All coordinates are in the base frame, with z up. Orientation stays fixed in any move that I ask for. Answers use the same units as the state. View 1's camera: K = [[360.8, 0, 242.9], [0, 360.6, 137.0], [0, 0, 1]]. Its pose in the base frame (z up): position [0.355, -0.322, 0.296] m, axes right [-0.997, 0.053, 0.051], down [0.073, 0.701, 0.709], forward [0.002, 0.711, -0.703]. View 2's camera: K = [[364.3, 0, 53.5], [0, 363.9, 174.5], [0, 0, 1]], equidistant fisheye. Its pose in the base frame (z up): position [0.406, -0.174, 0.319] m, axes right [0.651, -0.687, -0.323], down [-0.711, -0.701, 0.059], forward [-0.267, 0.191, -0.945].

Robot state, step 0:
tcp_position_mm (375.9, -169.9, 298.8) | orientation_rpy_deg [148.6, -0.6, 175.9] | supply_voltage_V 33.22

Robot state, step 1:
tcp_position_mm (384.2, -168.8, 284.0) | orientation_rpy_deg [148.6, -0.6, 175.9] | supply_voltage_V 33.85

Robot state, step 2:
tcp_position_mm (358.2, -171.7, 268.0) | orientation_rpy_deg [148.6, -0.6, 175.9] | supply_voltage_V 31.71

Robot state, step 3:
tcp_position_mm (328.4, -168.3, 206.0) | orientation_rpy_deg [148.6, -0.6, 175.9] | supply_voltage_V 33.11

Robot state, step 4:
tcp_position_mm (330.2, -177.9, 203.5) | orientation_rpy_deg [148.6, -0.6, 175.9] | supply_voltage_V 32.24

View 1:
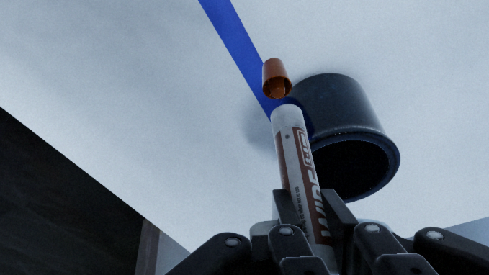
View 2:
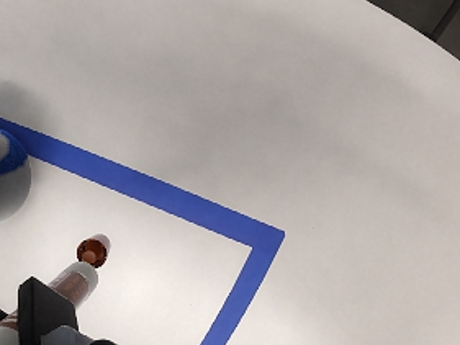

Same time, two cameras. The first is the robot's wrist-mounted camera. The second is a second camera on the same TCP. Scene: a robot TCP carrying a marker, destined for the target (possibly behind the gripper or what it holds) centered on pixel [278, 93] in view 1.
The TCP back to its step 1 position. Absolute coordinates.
(384.2, -168.8, 284.0)
